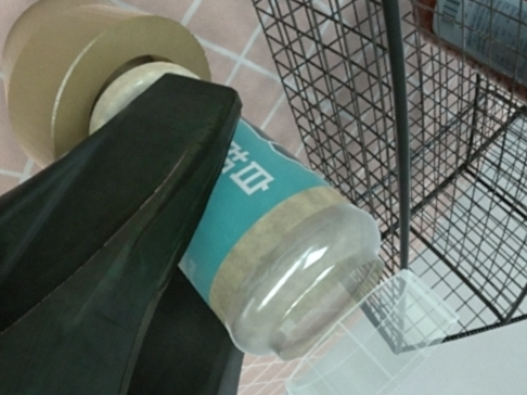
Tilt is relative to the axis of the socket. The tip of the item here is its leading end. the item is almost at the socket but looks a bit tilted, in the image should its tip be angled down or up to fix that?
its tip should be angled down.
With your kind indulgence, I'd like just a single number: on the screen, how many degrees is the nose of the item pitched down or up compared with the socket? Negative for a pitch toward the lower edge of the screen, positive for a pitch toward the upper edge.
+12.5°
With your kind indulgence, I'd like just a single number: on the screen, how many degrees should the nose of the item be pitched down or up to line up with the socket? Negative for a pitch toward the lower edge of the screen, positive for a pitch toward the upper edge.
-12.5°
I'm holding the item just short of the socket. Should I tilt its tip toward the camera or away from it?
Toward the camera.
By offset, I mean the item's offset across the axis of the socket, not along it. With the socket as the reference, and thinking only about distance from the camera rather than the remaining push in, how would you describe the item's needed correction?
Further from the camera
